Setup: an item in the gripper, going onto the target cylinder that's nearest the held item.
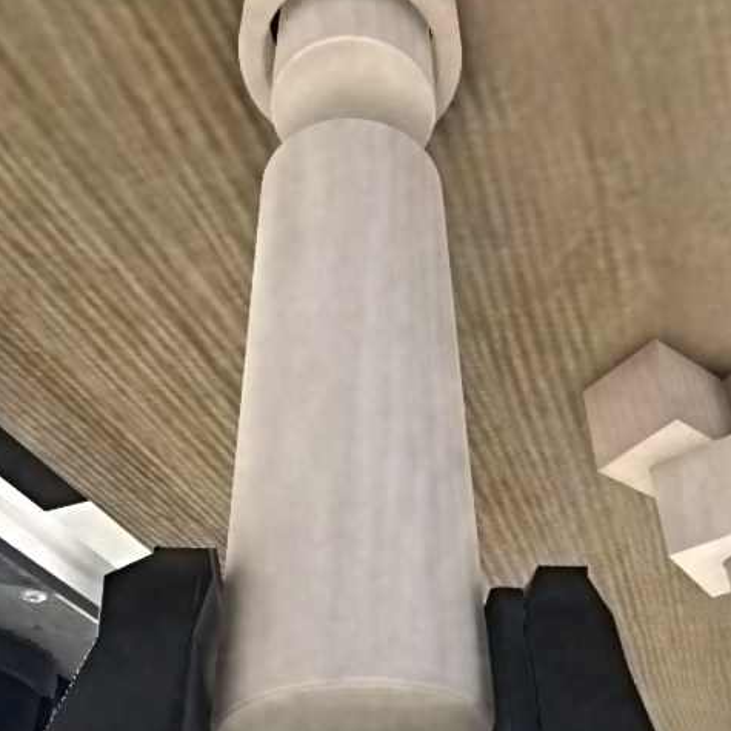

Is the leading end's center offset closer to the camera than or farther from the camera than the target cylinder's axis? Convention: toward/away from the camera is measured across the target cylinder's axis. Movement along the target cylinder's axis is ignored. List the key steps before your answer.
Leading end at (352, 196), target cylinder at (353, 115)
Gap along the axis ≈ 18.3 mm
Pushed straight on, it lands at (353, 131)
Its miss has a component of 15.8 px farther from the camera
Scale that way ≈ 4.98 px/mm
Offset = 15.8 / 4.98 = 3.2 mm
Answer: Farther

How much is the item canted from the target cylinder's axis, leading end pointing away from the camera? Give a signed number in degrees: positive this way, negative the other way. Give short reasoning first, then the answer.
If it were straight, the item would be seen about 38° from end-on
It's seen about 37° from end-on
Its back end leans 38 - 37 = 1° closer to the camera, so its leading end points farther from the camera
Answer: 1
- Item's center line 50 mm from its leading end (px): (352, 434)
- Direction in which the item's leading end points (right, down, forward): [-0.06, -0.78, 0.62]
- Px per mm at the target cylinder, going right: 5.8
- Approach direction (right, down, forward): [-0.05, -0.79, 0.61]
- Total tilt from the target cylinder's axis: 1°
